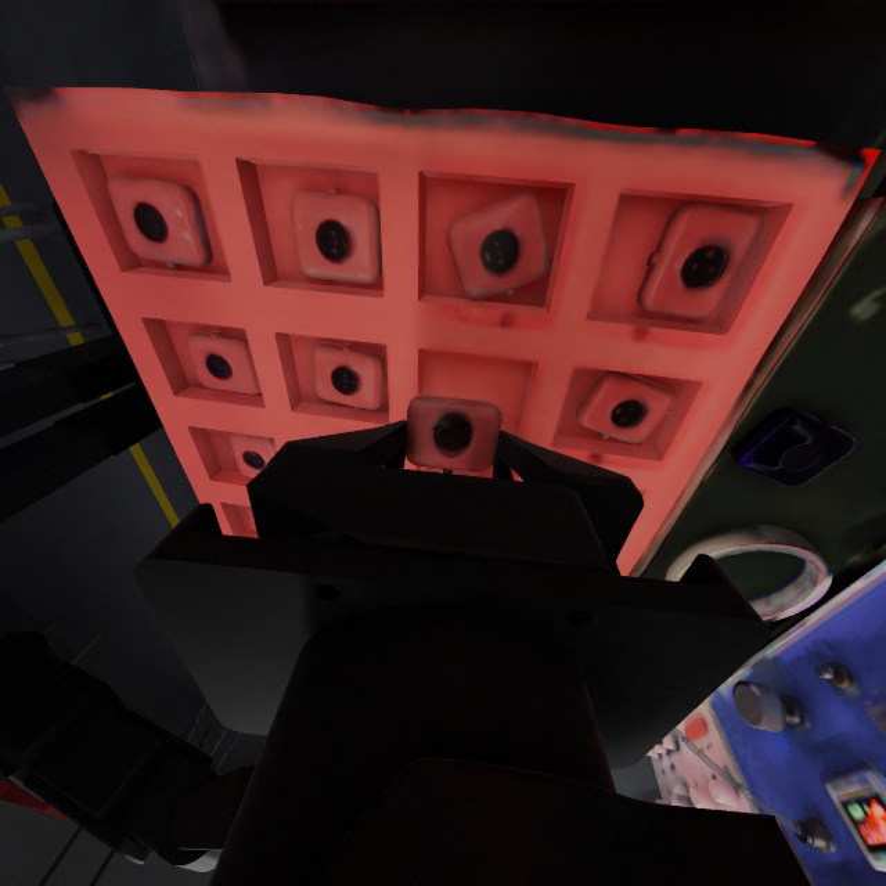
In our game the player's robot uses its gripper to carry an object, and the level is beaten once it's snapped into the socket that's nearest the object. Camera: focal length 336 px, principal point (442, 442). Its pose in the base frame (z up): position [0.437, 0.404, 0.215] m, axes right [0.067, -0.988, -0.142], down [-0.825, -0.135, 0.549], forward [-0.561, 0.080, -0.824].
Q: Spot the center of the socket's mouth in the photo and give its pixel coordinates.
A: (472, 397)
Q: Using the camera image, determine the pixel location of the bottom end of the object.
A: (452, 430)
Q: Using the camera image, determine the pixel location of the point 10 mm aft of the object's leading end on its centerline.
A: (451, 441)
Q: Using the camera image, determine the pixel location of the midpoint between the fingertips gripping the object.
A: (451, 438)
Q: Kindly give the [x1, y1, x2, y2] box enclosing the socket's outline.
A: [416, 347, 540, 442]
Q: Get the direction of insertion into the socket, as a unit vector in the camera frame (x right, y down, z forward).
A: [0.14, -0.55, 0.82]
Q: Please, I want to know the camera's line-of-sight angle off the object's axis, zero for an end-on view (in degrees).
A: 29
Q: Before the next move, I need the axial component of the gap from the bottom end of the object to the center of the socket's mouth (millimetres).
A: 35
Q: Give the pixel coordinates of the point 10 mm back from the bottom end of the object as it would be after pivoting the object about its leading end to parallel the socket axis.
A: (449, 442)
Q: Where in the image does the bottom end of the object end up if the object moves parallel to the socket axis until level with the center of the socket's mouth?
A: (460, 397)
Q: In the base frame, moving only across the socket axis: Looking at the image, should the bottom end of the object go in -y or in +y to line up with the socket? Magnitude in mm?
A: 7 mm -y
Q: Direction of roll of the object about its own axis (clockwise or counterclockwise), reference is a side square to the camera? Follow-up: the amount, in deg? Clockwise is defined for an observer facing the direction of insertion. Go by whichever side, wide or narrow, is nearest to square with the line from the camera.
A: 4° clockwise
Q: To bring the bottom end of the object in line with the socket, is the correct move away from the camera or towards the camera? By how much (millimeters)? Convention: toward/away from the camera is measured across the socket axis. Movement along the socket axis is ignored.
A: 1 mm towards
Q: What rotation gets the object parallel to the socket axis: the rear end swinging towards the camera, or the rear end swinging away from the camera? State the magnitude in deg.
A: 4° away
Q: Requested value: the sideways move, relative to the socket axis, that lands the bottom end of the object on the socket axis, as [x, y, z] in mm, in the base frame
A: [0.7, -6.9, 0.0]
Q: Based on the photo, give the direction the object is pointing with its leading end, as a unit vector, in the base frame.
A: [-0.06, 0.09, -0.99]
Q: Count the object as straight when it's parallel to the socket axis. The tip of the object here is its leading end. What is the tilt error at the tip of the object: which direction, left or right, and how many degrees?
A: Left, 5°
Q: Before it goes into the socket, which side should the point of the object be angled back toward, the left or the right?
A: It should be angled back toward the right.
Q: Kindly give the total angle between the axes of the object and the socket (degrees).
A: 6
